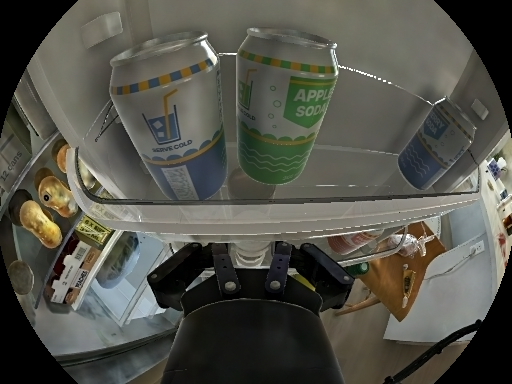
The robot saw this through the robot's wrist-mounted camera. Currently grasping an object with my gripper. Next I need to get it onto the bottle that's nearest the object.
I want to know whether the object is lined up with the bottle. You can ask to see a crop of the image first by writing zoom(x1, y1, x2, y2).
zoom(200, 210, 300, 310)
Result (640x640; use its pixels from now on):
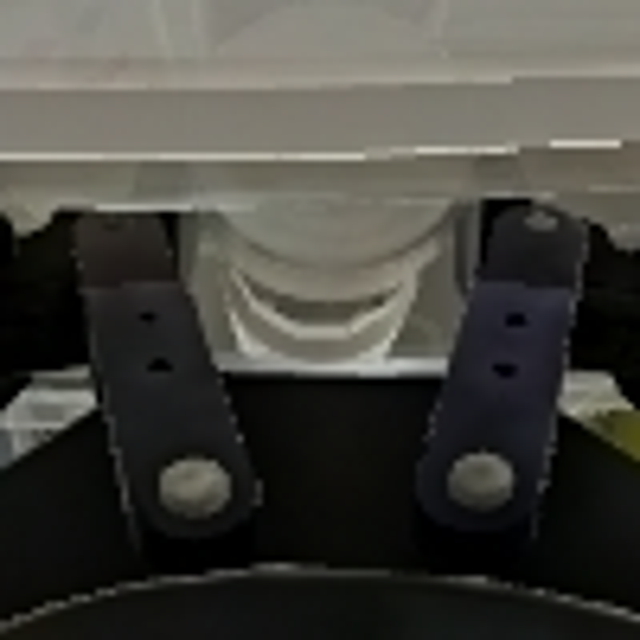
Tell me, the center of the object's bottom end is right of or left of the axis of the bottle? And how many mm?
0.2 mm left
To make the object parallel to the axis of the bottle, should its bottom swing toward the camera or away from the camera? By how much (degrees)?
1 degree away
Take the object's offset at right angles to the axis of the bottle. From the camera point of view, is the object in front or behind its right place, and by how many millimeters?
In front, 2.6 mm
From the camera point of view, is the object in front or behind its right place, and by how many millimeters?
In front, 2.6 mm
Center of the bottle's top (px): (322, 235)
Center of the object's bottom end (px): (329, 170)
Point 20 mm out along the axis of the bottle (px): (326, 207)
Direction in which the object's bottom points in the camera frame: [-0.04, 0.55, 0.83]
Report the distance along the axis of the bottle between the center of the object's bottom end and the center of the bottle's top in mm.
Can't tell exactly from this far: probably 29 to 54 mm. A closer look would help.
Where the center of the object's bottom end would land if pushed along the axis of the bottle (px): (320, 247)
